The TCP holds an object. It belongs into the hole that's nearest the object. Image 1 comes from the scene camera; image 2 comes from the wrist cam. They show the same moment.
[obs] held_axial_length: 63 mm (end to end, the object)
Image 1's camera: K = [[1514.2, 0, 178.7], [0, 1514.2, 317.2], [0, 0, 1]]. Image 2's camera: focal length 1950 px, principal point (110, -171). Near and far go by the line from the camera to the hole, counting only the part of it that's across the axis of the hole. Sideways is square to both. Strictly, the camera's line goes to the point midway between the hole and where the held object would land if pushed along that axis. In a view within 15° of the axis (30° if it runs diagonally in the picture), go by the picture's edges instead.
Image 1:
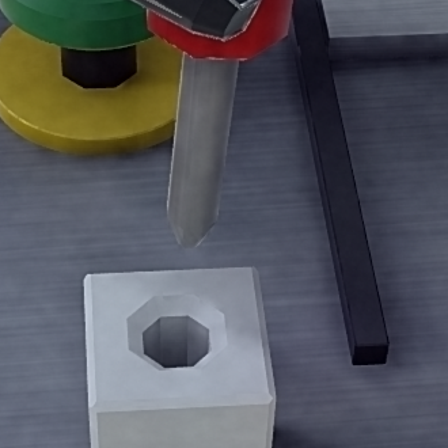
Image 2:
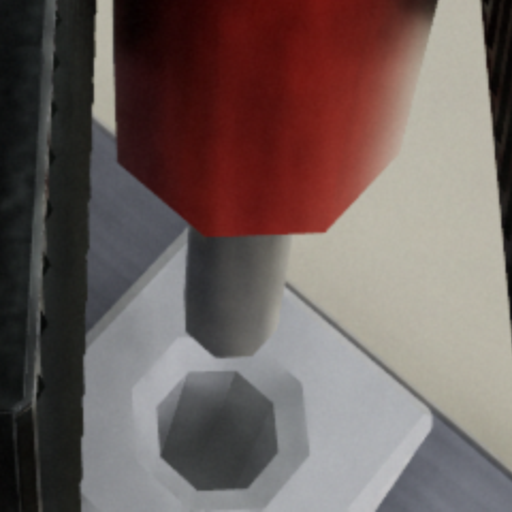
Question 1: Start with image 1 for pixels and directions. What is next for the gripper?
Tilt the object's rear end 4 deg left and 2 deg toward the camera, pivoting on its bottom. Shift the object 1 mm left. Then guide it straight in.
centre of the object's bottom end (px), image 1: (188, 242)
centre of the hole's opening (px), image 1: (177, 331)
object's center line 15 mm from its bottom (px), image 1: (199, 150)
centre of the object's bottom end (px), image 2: (227, 341)
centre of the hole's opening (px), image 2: (219, 421)
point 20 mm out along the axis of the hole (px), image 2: (256, 326)
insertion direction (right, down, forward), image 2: [-0.08, 0.56, 0.82]
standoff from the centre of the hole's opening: 16 mm
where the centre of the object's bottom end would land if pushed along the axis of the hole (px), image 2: (200, 415)
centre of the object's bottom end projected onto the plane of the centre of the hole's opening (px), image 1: (186, 327)
